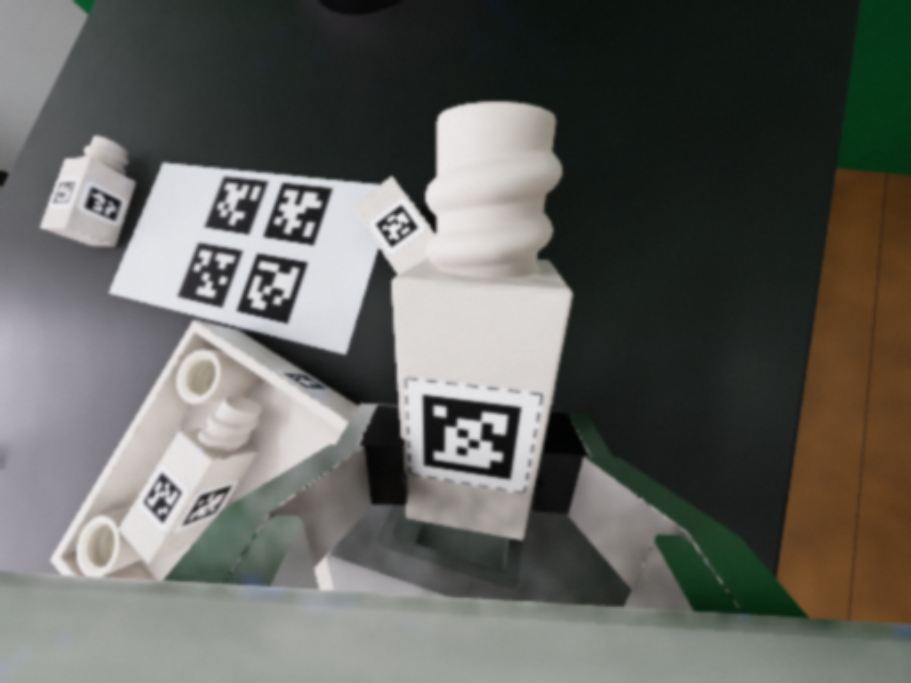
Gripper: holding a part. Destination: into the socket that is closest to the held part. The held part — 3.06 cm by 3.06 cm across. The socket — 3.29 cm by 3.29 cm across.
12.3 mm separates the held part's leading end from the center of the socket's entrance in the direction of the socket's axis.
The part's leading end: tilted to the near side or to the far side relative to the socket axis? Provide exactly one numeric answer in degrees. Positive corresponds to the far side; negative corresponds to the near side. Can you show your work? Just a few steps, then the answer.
If it were straight, the part would be seen about 40° from end-on
It's seen about 40° from end-on
Its tail end leans 40 - 40 = 0°
Answer: 0
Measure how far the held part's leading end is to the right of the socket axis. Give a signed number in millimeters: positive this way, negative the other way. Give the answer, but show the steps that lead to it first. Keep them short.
Leading end at (470, 480), socket at (460, 500)
Gap along the axis ≈ 12.3 mm
Pushed straight in, it lands at (467, 508)
Its miss has a component of 8.2 px right
Scale that way ≈ 3.16 px/mm
Offset = 8.2 / 3.16 = 2.6 mm
Answer: 2.6
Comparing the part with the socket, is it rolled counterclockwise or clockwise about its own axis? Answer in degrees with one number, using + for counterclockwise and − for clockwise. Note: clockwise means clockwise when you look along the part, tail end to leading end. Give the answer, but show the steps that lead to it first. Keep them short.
Across its leading end, its midline runs from (421, 472) to (521, 489)
Matched to the socket, that would run from (422, 469) to (521, 493)
So it's rolled about 5° counterclockwise
Answer: 5
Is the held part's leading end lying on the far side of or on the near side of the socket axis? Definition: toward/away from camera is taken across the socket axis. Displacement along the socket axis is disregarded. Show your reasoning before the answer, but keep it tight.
Leading end at (470, 480), socket at (460, 500)
Gap along the axis ≈ 12.3 mm
Pushed straight in, it lands at (467, 508)
Its miss has a component of 7.1 px to the near side
Scale that way ≈ 2.88 px/mm
Offset = 7.1 / 2.88 = 2.5 mm
Answer: Near side
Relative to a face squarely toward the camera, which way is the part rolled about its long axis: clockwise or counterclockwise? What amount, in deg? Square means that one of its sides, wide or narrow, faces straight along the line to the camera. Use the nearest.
Clockwise, 4°
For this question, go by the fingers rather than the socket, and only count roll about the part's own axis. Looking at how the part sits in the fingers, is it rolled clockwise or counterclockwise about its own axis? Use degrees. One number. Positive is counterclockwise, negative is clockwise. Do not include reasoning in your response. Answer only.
-8
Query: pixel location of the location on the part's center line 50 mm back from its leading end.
(481, 323)
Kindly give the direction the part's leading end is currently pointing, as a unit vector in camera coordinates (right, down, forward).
[-0.03, 0.91, 0.42]
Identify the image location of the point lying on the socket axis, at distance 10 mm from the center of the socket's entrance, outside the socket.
(461, 478)
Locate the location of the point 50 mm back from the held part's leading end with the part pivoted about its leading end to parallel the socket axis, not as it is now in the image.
(483, 323)
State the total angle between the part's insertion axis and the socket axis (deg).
1°
